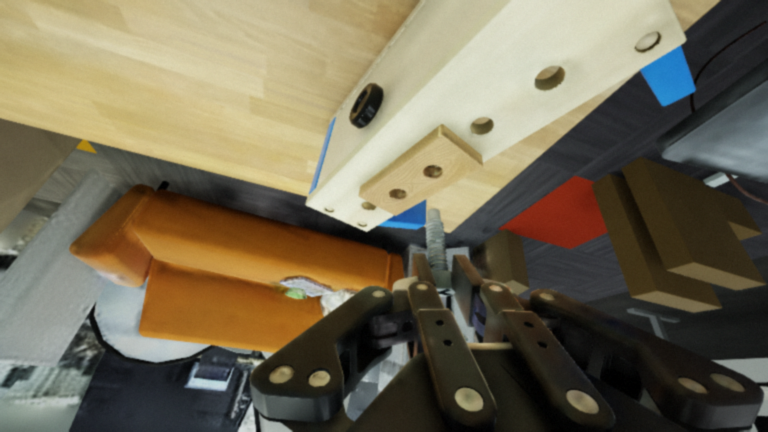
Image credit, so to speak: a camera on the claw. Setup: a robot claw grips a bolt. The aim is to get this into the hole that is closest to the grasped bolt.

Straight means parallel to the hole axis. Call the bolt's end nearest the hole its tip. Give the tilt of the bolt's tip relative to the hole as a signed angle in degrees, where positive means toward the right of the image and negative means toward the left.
-5°
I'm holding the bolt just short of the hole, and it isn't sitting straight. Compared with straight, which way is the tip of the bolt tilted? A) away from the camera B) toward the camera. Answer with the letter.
B
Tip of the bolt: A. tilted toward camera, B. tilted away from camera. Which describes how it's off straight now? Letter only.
A
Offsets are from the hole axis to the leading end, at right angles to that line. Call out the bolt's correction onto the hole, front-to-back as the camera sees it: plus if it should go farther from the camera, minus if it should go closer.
-4.9 mm
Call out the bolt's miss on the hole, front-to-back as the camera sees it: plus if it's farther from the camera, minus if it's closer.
+4.9 mm
